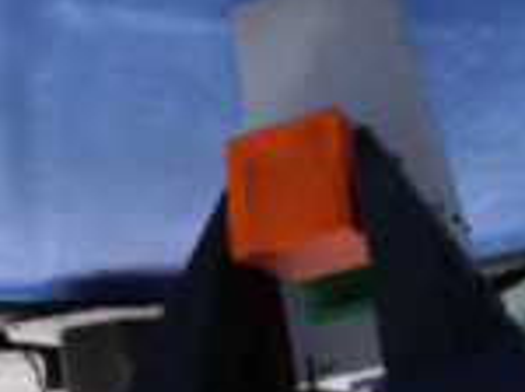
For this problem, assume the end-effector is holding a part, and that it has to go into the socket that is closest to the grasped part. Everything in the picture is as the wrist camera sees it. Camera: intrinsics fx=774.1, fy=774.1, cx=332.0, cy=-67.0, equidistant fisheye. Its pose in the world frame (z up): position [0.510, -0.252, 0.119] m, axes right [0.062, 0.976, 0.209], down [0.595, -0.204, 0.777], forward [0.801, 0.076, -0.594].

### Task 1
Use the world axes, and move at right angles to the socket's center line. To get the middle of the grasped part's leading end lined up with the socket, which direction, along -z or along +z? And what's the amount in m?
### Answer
+z, 0.0017 m
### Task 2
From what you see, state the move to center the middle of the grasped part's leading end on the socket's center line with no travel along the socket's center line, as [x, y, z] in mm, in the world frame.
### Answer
[1.9, -5.8, 1.7]
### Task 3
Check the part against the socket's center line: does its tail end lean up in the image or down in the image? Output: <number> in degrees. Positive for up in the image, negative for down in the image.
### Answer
1
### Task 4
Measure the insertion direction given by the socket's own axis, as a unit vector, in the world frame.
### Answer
[0.95, 0.31, 0.00]
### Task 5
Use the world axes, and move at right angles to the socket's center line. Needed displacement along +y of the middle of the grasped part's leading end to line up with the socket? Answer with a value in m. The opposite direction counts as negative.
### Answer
-0.0058
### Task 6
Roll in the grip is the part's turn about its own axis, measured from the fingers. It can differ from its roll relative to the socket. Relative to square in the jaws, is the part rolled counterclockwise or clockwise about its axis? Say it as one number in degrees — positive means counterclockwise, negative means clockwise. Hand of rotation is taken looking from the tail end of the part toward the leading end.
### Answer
-5
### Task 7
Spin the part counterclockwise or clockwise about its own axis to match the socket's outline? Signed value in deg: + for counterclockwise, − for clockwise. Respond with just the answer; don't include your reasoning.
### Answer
3
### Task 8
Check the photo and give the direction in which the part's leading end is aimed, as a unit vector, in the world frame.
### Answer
[0.92, 0.37, 0.08]
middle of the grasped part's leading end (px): (339, 214)
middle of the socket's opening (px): (358, 249)
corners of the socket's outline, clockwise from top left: (300, 214), (397, 185), (421, 285), (319, 311)
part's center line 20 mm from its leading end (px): (294, 188)
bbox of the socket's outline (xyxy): [300, 185, 421, 311]
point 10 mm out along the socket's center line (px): (344, 242)
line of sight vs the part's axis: 30°
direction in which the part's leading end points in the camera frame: [0.44, 0.54, 0.72]
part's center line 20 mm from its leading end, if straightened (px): (302, 195)
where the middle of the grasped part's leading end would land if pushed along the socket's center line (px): (379, 235)
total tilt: 6°
